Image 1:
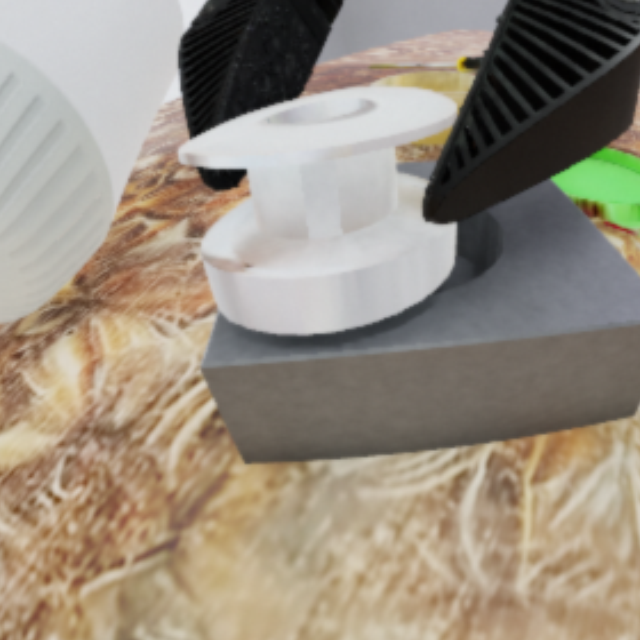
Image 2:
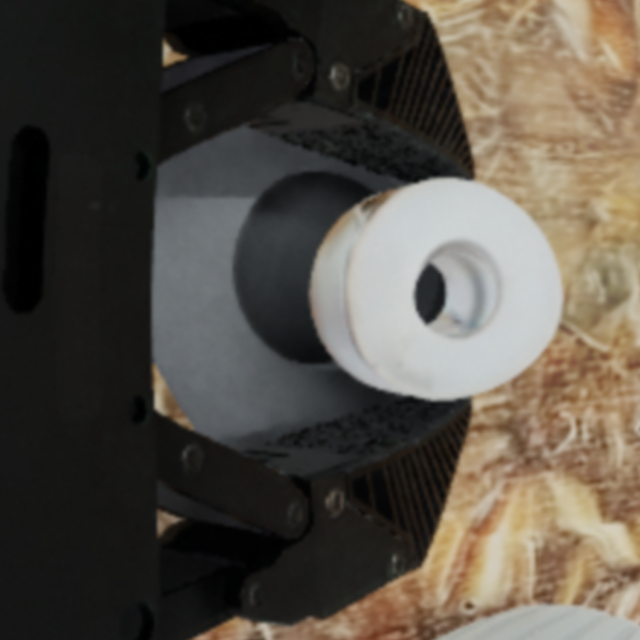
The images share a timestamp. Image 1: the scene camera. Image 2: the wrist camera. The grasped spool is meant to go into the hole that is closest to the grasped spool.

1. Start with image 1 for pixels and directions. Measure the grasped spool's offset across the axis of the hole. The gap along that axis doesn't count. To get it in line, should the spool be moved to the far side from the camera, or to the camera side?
To the far side from the camera, 13 mm.
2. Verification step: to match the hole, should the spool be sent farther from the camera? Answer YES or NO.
YES
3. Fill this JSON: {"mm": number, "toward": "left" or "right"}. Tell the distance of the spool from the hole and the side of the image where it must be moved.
{"mm": 15, "toward": "right"}
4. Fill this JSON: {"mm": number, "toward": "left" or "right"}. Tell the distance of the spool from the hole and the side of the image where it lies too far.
{"mm": 15, "toward": "left"}
